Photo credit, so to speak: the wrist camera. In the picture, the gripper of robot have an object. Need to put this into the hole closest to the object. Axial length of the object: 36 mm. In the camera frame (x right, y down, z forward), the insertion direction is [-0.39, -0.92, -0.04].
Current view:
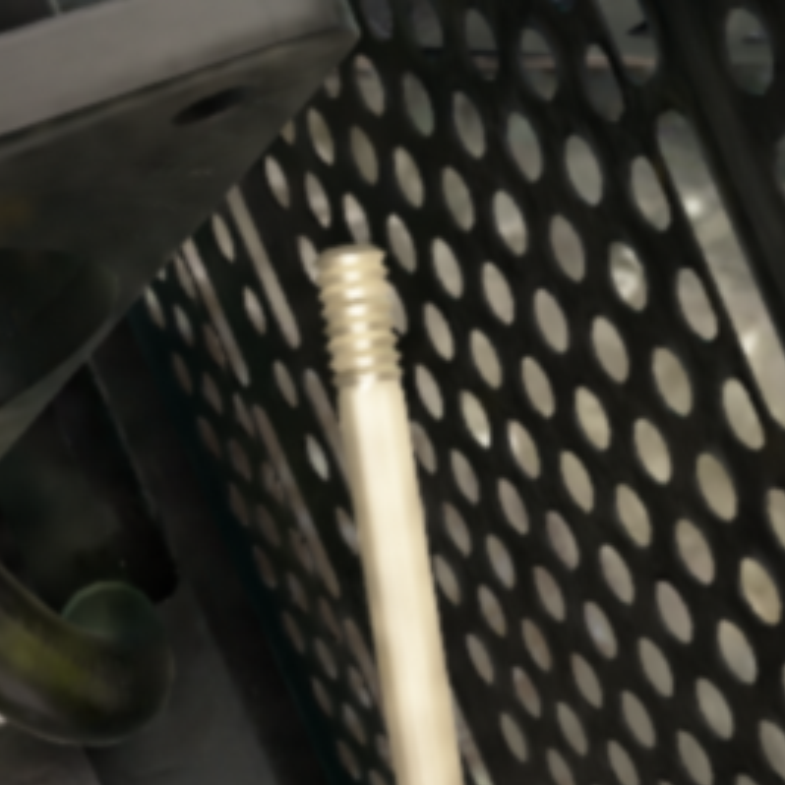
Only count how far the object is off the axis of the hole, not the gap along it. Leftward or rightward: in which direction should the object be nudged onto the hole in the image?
Leftward
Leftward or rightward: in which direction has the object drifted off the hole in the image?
Rightward
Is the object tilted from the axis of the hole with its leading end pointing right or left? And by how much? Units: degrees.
14.4° right
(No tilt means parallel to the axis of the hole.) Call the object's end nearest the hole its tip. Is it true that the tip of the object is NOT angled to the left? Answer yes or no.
yes
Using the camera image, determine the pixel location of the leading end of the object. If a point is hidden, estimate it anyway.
[347, 248]
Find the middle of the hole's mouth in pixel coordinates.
[212, 104]
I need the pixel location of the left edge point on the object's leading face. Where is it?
[310, 254]
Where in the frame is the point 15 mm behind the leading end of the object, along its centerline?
[395, 563]
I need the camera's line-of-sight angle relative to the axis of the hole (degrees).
78.9
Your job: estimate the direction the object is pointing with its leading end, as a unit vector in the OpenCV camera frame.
[-0.15, -0.99, -0.03]
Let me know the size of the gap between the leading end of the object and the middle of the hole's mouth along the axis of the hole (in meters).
0.0084
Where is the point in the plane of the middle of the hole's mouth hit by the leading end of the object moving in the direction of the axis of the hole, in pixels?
[276, 83]
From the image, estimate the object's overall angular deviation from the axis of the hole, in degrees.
14.4
